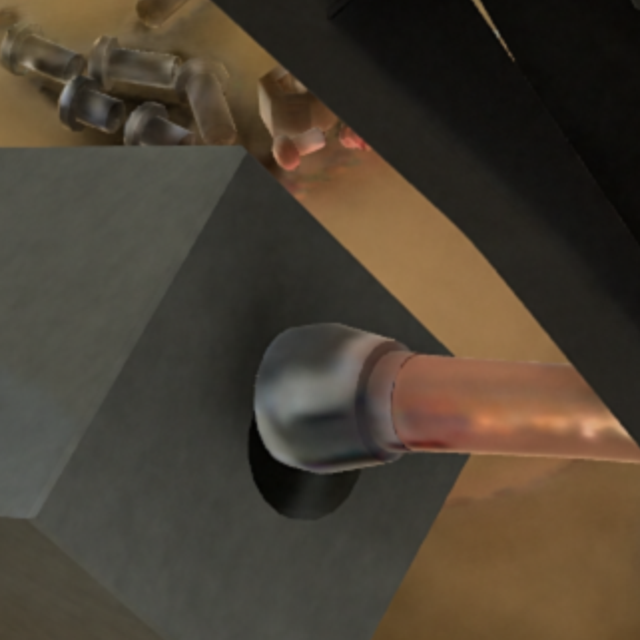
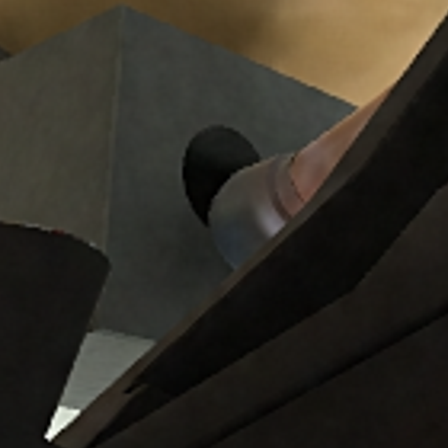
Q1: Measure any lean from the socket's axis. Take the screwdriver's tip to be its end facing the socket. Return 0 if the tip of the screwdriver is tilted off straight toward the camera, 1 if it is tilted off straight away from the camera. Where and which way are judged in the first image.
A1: 0
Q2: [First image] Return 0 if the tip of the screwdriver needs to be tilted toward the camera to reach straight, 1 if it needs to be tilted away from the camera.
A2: 1
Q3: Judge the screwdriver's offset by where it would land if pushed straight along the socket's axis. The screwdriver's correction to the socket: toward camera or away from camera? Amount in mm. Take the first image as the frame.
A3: Away from camera, 7 mm.
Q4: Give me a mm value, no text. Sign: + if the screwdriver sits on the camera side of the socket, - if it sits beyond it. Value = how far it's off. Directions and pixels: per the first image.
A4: 7
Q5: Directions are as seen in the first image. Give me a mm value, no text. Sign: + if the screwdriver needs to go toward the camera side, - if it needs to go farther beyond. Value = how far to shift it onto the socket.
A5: -7
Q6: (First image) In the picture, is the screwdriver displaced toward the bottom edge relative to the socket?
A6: No
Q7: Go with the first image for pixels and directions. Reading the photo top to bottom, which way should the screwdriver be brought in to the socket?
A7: Toward the bottom
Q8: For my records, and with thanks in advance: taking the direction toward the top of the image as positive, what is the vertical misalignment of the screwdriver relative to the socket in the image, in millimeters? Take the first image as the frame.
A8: +4 mm
